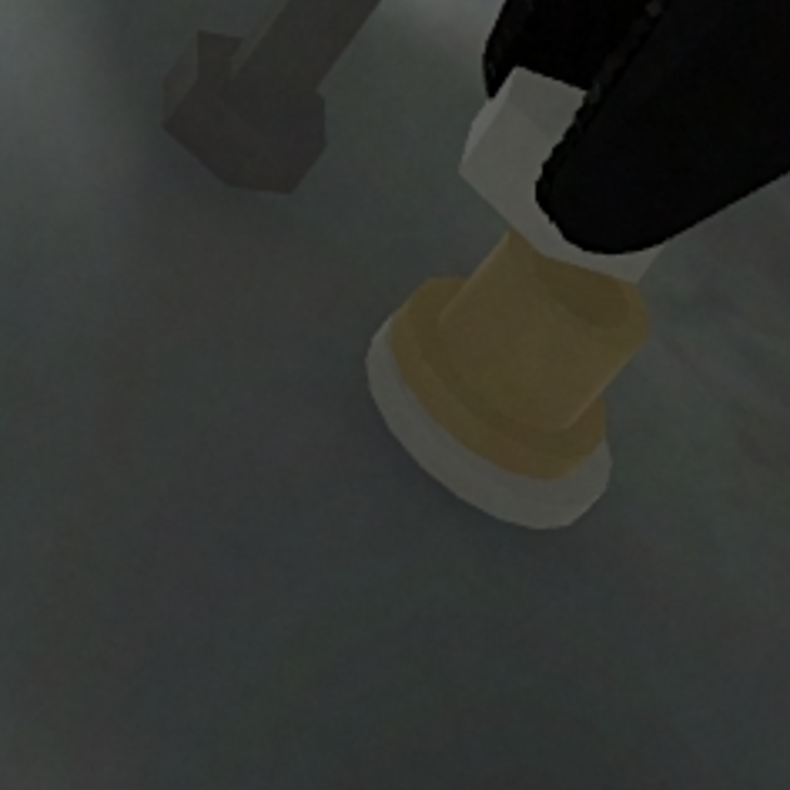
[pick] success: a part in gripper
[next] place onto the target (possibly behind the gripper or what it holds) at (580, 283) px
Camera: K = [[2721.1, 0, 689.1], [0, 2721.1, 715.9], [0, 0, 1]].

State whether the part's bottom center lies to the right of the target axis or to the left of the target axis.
left
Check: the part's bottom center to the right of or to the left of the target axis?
left
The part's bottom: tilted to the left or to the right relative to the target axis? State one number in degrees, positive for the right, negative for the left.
5
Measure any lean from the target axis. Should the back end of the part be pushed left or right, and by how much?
Right, 5°
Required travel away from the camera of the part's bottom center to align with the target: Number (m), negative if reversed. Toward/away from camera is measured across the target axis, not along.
0.003
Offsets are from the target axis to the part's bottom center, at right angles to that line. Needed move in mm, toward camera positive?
-3 mm
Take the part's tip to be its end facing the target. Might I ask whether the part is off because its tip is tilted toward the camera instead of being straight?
Yes
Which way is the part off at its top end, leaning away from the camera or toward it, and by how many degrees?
Away from the camera, 3°
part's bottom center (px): (553, 203)
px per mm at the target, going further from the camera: 8.1
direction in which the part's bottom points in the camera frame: [-0.55, 0.67, 0.50]
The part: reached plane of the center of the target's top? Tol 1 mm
no
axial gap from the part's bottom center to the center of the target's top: 0.004 m
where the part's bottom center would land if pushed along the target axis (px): (508, 258)
